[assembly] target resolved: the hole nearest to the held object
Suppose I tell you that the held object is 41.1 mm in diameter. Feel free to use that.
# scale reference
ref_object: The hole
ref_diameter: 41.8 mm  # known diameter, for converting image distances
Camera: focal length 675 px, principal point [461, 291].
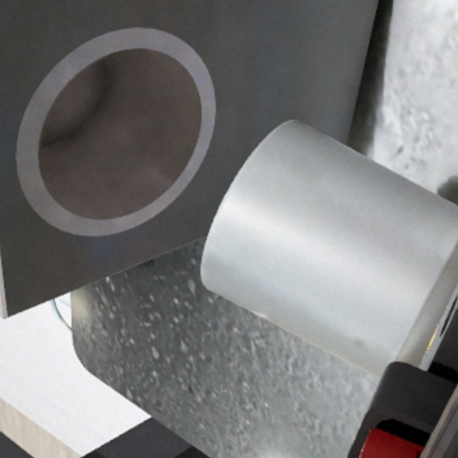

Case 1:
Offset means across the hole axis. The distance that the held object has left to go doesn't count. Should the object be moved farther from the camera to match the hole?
No
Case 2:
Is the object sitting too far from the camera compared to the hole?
Yes
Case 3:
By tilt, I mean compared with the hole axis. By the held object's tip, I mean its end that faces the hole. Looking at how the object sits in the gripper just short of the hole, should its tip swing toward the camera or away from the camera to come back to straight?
Its tip should swing 17° away from the camera.
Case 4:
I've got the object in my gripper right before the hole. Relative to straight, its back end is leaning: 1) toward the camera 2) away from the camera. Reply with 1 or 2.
2
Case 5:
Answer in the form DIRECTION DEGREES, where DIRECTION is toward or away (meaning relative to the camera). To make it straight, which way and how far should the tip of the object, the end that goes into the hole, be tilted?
away 17
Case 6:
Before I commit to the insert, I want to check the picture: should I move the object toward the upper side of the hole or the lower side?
Move it toward the lower side in the picture.
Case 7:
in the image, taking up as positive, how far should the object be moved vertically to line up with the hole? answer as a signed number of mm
-2.8 mm
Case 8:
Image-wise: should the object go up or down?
Down
